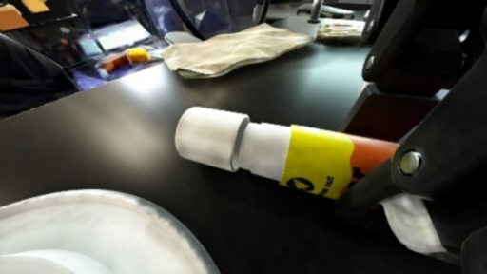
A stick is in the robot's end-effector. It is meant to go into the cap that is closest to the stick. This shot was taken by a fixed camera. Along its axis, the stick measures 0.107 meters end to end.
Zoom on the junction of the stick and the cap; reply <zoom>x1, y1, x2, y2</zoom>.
<zoom>160, 30, 390, 260</zoom>
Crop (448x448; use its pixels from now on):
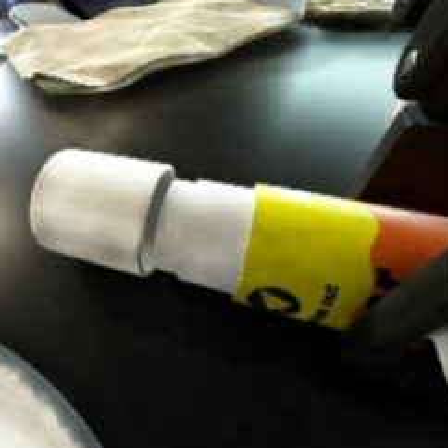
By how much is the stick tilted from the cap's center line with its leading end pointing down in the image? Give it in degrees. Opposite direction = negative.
0
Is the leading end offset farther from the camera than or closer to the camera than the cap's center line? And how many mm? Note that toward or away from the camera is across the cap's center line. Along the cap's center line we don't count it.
Closer, 0.4 mm
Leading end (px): (166, 223)
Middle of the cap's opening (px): (159, 221)
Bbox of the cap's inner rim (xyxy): [140, 169, 174, 272]
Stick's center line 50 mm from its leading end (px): (375, 270)
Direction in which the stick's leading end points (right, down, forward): [-0.95, -0.20, 0.23]
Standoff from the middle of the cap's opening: 2.0 mm
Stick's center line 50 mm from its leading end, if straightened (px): (376, 270)
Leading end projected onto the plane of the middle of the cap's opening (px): (159, 222)
